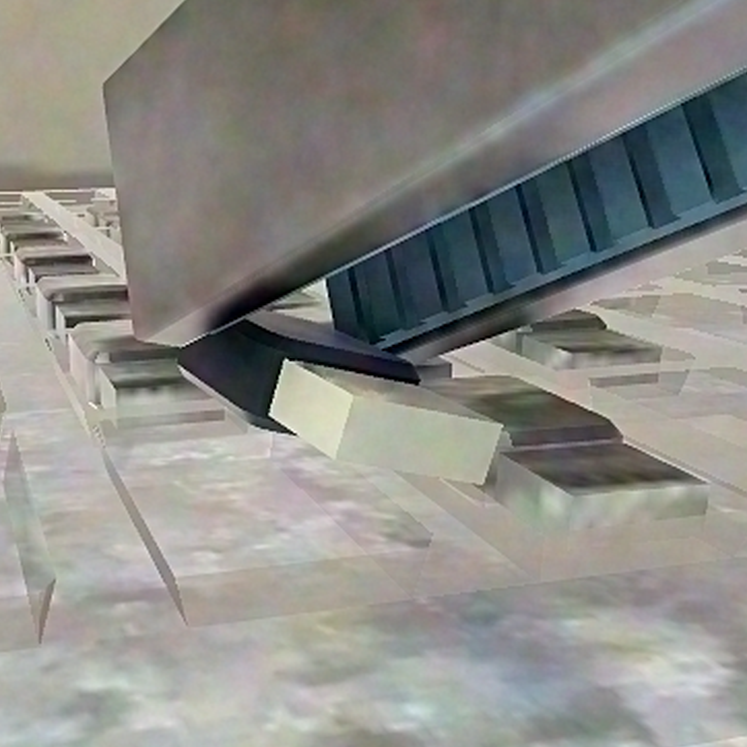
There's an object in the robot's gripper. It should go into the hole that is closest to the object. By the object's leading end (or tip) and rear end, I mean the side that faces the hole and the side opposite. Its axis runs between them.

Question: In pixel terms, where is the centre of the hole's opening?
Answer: (237, 472)

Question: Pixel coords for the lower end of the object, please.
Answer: (305, 427)

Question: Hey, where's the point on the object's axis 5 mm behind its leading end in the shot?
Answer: (322, 367)

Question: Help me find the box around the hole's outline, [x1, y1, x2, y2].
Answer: [89, 405, 445, 576]

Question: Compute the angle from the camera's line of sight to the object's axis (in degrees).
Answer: 79

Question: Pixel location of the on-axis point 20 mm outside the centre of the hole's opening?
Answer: (238, 236)

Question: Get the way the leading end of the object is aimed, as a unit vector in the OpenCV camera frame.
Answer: [-0.25, 0.95, 0.17]

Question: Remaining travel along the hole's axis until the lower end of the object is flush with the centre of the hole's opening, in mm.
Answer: 5 mm

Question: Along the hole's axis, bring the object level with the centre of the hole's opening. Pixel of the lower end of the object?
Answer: (303, 484)

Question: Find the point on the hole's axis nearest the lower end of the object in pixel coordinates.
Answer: (237, 416)

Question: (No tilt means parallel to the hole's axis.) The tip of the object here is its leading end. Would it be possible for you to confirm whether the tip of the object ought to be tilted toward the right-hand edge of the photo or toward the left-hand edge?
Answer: It ought to be tilted toward the right-hand edge.

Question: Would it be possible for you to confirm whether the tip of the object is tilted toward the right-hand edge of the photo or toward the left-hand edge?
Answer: It is tilted toward the left-hand edge.

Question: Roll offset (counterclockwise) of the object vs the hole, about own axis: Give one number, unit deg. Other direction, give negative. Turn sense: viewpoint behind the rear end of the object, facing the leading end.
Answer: 6

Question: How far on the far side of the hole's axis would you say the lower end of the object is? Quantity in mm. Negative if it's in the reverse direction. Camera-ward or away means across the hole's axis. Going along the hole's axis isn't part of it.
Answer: -2

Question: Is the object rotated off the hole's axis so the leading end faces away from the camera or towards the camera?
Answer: towards

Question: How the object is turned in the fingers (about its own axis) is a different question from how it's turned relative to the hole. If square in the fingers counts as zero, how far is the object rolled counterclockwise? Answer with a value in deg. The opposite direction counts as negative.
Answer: -18

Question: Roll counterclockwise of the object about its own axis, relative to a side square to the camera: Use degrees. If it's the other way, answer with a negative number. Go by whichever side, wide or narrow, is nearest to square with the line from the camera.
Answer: 31

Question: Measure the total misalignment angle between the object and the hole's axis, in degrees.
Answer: 16
